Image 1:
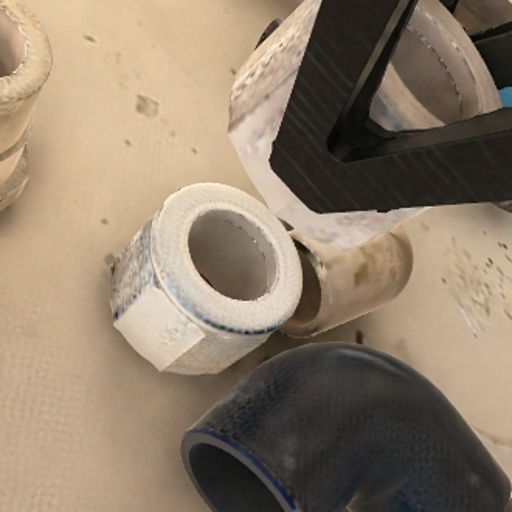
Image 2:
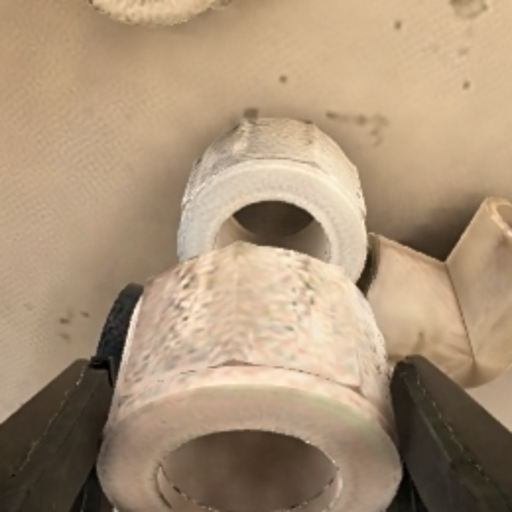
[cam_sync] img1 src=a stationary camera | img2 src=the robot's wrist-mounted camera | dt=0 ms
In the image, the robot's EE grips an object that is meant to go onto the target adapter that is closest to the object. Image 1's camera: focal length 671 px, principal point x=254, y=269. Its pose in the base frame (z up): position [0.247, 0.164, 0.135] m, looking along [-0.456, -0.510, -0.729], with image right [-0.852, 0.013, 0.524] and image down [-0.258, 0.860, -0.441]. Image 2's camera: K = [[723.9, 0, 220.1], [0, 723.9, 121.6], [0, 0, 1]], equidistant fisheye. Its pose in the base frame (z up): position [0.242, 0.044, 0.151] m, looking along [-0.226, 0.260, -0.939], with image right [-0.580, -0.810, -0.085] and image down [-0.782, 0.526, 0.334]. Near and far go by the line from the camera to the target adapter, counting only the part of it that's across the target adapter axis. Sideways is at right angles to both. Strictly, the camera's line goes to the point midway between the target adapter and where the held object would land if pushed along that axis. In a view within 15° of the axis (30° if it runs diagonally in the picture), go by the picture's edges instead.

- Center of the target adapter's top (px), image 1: x=234, y=253
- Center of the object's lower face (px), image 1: x=313, y=153
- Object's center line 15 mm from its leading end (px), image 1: x=374, y=106
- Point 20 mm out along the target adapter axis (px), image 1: x=284, y=207
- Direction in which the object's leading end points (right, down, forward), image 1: [-0.60, 0.38, 0.70]
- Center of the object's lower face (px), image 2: x=253, y=345
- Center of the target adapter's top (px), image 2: x=271, y=251
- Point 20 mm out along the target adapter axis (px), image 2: x=268, y=308
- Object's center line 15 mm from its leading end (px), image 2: x=250, y=418
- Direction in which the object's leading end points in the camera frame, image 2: [0.06, -0.43, 0.90]
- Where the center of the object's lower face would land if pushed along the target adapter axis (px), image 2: x=261, y=234
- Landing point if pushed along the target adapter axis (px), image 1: x=217, y=246

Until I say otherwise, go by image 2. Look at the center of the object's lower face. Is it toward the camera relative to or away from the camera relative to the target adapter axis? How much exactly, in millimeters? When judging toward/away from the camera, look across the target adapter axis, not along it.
Toward, 3.8 mm

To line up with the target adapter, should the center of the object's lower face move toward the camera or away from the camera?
Away

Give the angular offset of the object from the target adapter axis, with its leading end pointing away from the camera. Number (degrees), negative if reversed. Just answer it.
-6

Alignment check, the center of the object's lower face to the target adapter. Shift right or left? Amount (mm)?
Right, 2.2 mm

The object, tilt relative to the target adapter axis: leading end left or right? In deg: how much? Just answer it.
Left, 2°

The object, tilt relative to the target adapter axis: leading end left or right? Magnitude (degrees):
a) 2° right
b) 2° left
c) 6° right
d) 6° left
b
